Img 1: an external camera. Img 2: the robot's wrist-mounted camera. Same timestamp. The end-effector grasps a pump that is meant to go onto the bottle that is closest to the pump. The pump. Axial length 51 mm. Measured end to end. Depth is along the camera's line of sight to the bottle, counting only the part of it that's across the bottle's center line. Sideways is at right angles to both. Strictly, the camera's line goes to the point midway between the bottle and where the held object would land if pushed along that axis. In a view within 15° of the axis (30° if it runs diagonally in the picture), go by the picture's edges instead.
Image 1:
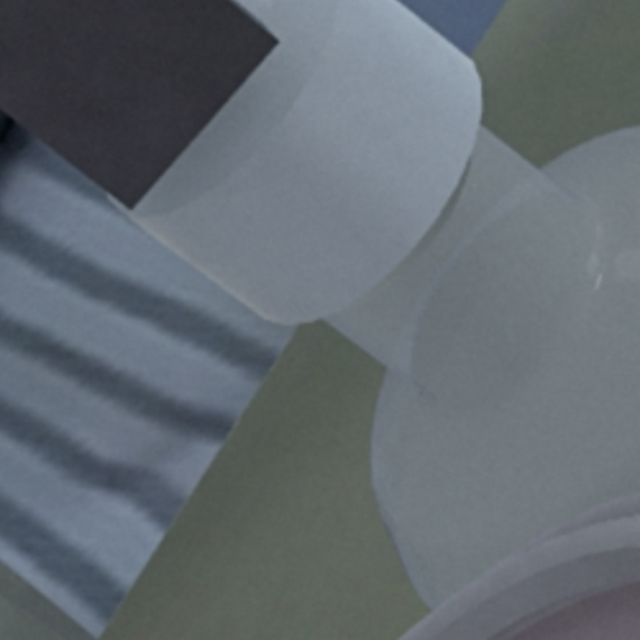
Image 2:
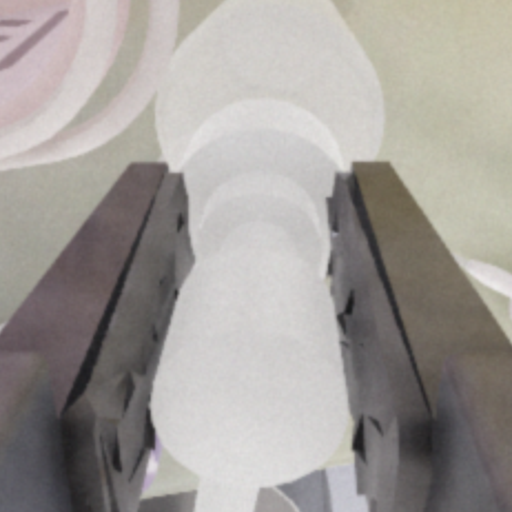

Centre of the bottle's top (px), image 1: (501, 298)
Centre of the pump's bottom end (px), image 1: (364, 187)
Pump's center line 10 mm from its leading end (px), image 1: (274, 111)
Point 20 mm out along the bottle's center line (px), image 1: (319, 160)
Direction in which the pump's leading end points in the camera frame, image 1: [0.68, 0.55, 0.48]
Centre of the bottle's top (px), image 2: (266, 141)
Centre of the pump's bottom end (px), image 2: (263, 175)
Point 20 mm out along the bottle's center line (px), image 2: (261, 183)
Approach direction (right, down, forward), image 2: [0.06, -0.35, 0.94]
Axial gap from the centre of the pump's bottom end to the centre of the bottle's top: 15 mm
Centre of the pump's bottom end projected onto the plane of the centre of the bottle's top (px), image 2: (266, 143)
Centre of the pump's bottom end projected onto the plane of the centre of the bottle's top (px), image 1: (504, 293)
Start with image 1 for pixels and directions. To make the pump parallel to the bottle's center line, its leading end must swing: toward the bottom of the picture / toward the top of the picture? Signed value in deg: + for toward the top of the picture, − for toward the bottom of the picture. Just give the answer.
2.1
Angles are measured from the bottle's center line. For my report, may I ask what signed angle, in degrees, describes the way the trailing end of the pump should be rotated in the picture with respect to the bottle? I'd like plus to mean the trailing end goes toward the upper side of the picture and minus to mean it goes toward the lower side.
-2.1°
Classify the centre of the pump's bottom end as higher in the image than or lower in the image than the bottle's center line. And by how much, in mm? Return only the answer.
0 mm
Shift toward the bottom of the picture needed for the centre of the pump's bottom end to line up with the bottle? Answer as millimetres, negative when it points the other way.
0
